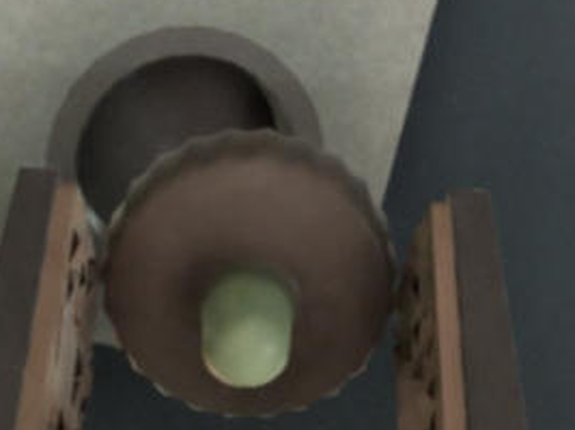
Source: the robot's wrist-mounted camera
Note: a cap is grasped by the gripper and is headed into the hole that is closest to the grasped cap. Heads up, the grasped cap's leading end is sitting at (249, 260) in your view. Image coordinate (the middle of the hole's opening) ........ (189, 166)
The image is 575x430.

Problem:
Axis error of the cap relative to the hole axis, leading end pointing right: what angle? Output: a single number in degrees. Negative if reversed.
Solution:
13
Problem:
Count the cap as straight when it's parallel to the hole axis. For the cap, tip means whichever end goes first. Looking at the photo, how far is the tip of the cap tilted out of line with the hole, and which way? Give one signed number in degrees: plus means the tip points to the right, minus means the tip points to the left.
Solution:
13°
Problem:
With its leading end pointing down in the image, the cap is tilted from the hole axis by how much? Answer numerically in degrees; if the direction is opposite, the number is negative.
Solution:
-8
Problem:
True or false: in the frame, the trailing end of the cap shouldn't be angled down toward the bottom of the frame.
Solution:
True
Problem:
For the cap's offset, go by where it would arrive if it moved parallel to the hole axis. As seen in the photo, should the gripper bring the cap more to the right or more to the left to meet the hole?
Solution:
It should bring it more to the left.
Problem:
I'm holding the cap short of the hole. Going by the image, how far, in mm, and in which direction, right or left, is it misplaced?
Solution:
2.1 mm, right
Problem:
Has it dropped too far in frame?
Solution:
Yes
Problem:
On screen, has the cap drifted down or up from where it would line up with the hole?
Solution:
Down
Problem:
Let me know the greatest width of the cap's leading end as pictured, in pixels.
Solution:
285 px
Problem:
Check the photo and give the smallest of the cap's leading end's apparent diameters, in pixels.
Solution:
258 px
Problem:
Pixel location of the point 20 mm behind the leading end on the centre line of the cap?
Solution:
(246, 339)
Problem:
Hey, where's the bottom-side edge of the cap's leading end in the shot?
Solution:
(249, 384)
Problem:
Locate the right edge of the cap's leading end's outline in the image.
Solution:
(392, 264)
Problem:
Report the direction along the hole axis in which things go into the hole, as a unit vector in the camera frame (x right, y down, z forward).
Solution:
[-0.20, -0.18, 0.96]
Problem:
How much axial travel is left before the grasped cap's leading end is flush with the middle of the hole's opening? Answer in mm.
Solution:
Unclear when looking along the axis: roughly 26 to 44 mm. A side view would settle it.
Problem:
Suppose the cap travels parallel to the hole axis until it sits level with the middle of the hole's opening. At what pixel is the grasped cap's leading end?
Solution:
(201, 190)
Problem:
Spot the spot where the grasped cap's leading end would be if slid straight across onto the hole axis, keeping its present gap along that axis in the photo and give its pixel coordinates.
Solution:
(233, 230)
